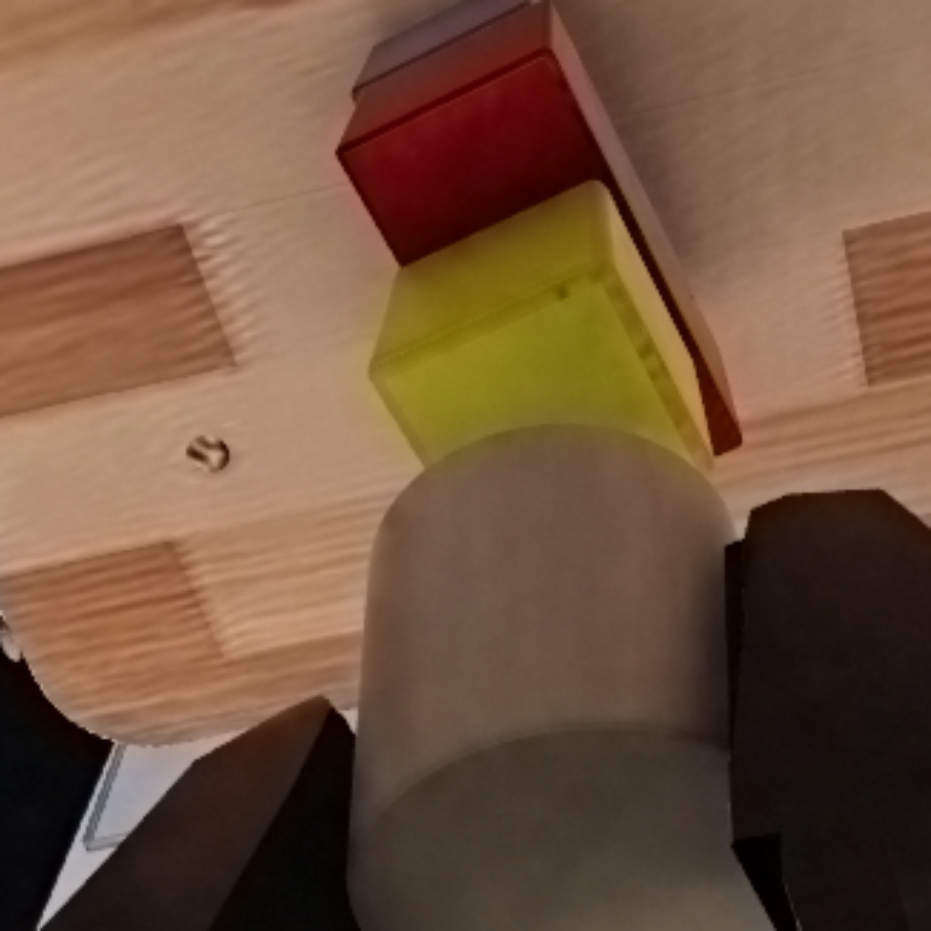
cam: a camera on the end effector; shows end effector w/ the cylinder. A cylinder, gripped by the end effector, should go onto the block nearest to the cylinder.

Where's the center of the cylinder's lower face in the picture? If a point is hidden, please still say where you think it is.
(554, 570)
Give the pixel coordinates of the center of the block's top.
(543, 430)
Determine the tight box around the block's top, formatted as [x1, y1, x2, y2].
[359, 264, 718, 578]
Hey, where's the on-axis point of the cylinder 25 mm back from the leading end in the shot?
(581, 834)
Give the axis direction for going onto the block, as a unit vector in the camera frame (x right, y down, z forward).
[-0.01, -0.44, 0.90]
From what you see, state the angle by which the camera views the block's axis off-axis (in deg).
30°
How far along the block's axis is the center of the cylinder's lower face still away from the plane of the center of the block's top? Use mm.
39.3 mm
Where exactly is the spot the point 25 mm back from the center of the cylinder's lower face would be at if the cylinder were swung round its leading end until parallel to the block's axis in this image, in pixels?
(553, 805)
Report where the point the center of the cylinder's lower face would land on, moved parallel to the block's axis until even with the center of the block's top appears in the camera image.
(556, 350)
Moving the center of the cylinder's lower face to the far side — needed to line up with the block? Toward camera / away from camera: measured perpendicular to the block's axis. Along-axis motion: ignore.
Yes
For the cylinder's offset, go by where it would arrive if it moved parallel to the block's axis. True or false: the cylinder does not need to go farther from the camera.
False
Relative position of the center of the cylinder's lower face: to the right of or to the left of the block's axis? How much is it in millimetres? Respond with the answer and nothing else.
Right, 1.3 mm
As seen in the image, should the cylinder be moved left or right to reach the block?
Left
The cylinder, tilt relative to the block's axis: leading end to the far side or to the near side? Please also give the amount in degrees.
Near side, 6°
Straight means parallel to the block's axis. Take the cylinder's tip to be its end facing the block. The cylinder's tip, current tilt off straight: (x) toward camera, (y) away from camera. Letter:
x
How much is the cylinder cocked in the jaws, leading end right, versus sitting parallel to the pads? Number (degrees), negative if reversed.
0
